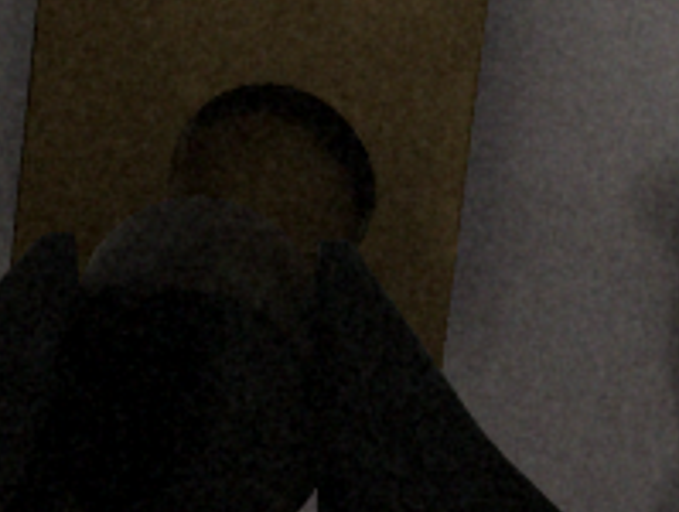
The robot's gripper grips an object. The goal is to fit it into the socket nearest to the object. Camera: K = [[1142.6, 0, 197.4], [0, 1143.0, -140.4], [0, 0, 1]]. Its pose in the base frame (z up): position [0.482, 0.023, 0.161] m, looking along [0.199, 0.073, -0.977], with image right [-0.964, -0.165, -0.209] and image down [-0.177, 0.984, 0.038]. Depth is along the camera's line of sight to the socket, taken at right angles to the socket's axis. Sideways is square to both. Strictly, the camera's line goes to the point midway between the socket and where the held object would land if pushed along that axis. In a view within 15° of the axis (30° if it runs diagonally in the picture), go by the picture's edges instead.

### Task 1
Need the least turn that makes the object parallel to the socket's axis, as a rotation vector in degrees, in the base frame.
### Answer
[-2, 9, 0]
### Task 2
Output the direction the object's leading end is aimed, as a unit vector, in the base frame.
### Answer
[0.16, 0.04, -0.99]
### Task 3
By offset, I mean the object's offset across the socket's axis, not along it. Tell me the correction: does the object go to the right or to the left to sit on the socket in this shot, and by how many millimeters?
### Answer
To the right, 1.0 millimeters
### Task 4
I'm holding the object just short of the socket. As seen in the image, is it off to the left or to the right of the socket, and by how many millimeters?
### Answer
To the left, 1.0 mm
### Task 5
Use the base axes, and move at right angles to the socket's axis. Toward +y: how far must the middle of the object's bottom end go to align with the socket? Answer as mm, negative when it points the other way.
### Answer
-2.9
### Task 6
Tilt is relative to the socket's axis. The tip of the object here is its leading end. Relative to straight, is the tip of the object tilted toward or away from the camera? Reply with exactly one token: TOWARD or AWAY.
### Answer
AWAY
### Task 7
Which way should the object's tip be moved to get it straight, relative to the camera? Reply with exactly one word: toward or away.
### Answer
toward
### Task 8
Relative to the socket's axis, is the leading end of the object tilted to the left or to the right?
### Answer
Left
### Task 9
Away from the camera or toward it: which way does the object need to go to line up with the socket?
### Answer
toward
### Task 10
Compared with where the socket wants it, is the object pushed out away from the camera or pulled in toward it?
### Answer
Pushed out
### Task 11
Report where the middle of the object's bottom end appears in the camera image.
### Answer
(198, 315)
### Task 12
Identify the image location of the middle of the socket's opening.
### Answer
(269, 186)
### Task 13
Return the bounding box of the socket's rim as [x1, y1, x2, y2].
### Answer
[168, 83, 375, 289]
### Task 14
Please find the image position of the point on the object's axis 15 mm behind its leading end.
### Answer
(191, 389)
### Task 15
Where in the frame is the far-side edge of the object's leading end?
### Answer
(148, 424)
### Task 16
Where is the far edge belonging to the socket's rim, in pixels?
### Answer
(227, 276)
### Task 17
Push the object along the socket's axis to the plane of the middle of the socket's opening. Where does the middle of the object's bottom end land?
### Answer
(251, 205)
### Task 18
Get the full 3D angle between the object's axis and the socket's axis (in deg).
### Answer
9.8°
